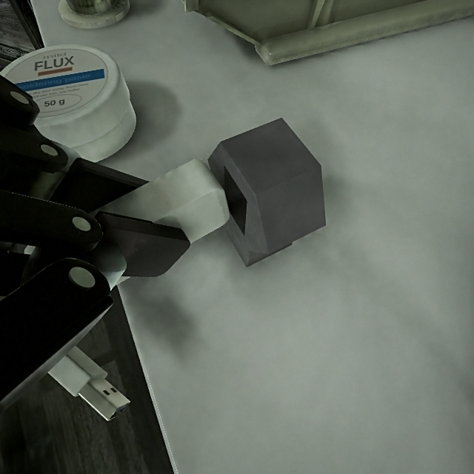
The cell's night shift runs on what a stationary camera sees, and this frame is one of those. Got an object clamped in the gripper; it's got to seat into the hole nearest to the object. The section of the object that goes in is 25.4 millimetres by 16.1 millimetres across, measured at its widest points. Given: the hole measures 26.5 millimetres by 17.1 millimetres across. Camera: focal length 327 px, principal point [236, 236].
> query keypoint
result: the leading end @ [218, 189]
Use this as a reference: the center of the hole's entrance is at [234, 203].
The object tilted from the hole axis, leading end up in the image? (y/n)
yes

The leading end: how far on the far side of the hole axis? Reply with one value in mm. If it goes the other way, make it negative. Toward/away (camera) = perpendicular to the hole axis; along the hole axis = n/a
2.3

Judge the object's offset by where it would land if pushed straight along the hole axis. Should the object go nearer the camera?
Yes

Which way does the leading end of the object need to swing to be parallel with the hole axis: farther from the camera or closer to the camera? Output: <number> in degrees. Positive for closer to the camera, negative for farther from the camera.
-4
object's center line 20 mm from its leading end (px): [171, 214]
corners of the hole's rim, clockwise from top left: [223, 164], [247, 200], [244, 236], [225, 204]
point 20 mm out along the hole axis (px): [186, 224]
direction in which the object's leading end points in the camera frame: [0.86, -0.49, 0.15]
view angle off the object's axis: 80°
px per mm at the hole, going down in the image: 2.6
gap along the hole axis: 3.4 mm
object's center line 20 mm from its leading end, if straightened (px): [169, 210]
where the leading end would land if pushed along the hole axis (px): [225, 186]
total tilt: 6°
